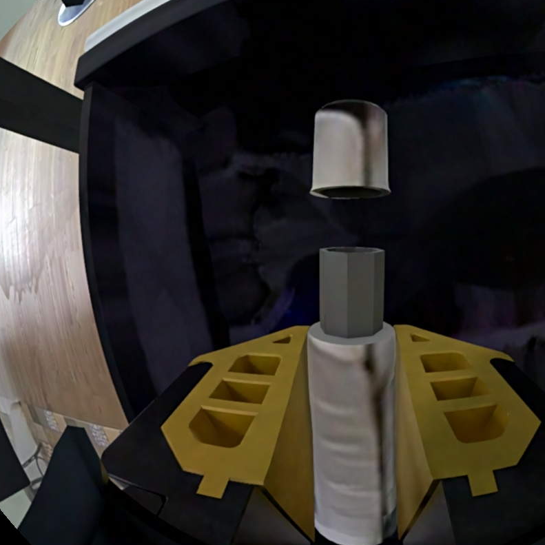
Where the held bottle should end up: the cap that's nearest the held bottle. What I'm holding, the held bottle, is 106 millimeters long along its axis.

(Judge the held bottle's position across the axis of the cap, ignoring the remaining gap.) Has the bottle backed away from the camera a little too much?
No

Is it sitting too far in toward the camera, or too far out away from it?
Too far in toward the camera

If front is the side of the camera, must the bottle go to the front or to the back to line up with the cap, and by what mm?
To the back, 7.1 mm.

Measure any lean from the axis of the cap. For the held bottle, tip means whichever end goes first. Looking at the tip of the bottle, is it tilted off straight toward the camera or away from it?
Toward
